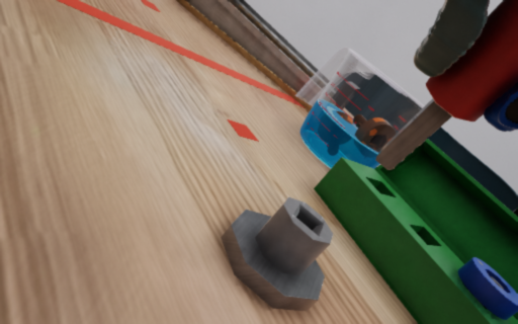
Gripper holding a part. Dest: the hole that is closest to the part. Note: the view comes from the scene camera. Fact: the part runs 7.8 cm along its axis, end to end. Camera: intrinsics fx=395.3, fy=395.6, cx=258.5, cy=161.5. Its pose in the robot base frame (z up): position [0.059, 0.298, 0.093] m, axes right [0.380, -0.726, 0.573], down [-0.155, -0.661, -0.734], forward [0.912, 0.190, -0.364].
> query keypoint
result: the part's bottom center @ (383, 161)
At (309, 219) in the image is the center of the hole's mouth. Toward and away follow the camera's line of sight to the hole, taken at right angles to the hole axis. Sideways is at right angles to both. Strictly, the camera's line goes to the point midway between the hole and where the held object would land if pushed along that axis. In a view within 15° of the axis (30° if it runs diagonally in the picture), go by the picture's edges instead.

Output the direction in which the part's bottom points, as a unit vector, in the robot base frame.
[0.40, 0.04, -0.92]

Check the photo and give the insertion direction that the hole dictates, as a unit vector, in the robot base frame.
[0.00, 0.00, -1.00]

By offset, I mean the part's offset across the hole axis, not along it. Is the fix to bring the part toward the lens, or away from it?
Toward the lens, 5 mm.

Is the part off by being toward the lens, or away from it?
Away from the lens, 5 mm.

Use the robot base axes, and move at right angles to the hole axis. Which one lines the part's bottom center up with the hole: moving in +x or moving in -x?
-x

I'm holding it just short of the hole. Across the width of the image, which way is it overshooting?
To the right.

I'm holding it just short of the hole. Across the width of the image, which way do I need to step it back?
To the left.

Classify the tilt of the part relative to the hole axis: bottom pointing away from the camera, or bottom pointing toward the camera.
away
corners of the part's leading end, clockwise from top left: (379, 151), (393, 163), (388, 172), (373, 160)
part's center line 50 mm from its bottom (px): (490, 62)
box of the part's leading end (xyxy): [373, 151, 393, 172]
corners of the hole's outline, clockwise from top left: (300, 204), (322, 223), (318, 235), (294, 215)
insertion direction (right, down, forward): [-0.57, 0.73, 0.36]
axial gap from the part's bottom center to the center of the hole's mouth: 36 mm
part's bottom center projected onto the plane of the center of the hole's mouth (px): (323, 226)
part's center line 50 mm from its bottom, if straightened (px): (485, 52)
